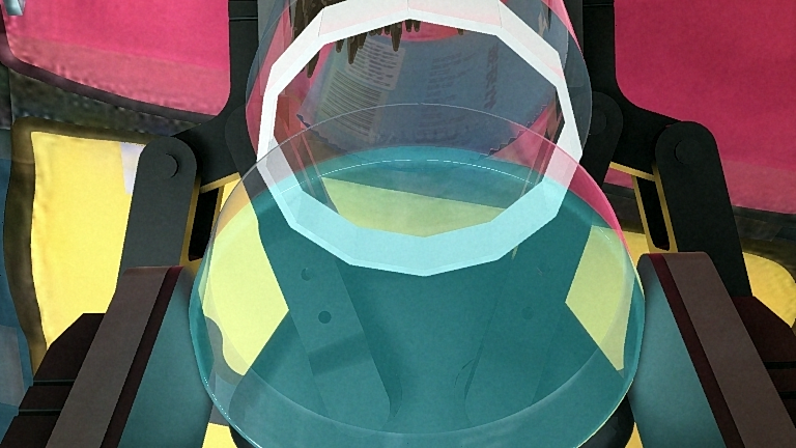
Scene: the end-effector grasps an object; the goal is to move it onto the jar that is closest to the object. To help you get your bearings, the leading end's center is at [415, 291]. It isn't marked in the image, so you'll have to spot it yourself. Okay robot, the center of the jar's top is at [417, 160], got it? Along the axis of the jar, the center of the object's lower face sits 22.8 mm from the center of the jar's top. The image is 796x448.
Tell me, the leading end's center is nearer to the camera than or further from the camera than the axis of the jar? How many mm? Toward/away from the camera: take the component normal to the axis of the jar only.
4.7 mm further
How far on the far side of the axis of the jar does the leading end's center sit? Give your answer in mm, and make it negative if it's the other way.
4.7
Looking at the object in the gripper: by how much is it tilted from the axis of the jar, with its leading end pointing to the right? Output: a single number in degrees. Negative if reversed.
-1
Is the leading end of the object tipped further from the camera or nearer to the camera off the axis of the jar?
further
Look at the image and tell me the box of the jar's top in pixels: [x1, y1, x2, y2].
[257, 10, 578, 276]
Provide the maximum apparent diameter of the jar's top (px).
322
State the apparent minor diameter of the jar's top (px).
263
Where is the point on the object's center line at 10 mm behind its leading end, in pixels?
[416, 342]
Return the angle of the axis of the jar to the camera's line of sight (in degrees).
36
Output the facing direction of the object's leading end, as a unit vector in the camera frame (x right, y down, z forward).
[0.01, -0.55, 0.84]
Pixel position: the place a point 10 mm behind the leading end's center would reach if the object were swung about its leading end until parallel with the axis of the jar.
[415, 349]
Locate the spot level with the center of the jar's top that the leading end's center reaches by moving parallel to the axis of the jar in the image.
[416, 185]
